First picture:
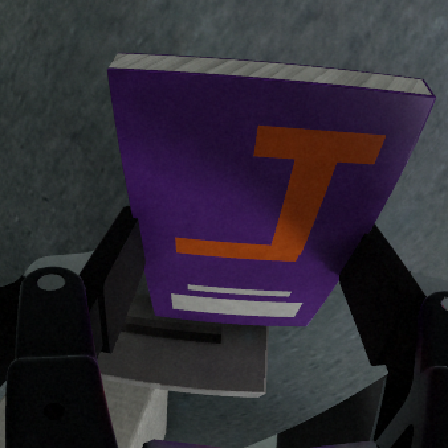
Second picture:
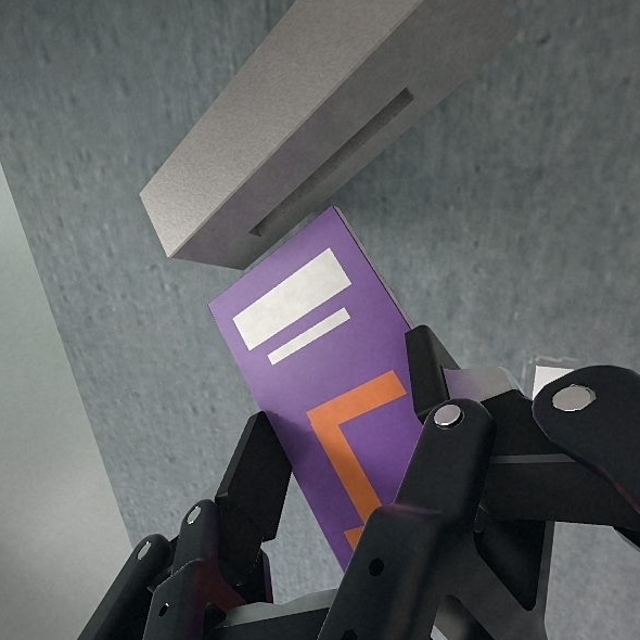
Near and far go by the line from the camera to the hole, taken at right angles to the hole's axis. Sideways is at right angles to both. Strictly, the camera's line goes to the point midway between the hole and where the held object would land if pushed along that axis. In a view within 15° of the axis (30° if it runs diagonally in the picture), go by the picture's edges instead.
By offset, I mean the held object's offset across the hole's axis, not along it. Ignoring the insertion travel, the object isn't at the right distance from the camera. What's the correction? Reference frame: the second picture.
Bring it closer to the camera.
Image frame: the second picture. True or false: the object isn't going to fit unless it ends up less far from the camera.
True
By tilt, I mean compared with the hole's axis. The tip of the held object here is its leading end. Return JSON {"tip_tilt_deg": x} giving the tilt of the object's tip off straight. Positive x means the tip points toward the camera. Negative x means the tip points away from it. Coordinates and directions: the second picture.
{"tip_tilt_deg": 5.7}
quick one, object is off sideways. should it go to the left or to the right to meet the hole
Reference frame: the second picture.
to the right
